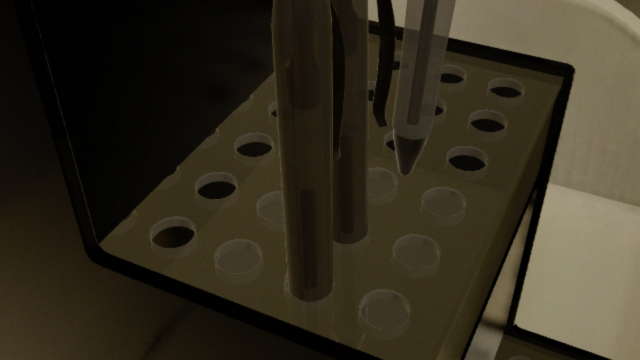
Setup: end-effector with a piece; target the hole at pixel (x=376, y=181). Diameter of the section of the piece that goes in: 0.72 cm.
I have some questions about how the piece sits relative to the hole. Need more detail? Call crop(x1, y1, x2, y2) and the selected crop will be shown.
crop(330, 50, 480, 200)
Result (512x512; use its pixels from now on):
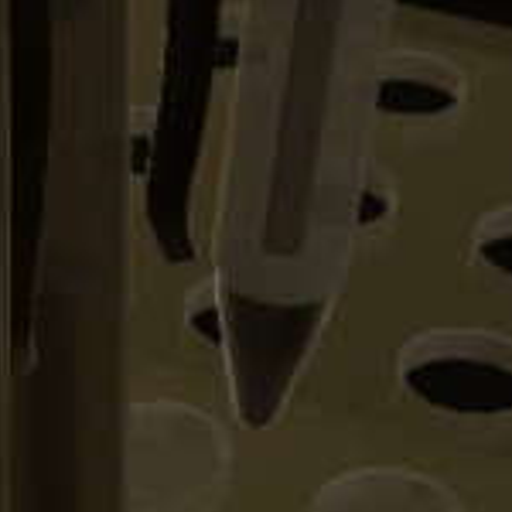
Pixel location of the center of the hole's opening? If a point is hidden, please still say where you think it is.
[159, 448]
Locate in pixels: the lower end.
[255, 420]
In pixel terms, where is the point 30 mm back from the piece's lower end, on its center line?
[304, 100]
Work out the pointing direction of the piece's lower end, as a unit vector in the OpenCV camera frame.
[-0.05, 0.77, 0.64]
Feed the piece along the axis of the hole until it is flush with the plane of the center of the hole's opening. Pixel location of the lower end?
[254, 428]
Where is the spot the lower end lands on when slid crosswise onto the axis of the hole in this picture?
[159, 440]
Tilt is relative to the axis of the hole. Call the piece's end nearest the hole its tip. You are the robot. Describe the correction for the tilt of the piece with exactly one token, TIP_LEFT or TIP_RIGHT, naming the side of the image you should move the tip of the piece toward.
TIP_RIGHT
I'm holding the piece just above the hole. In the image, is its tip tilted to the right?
No
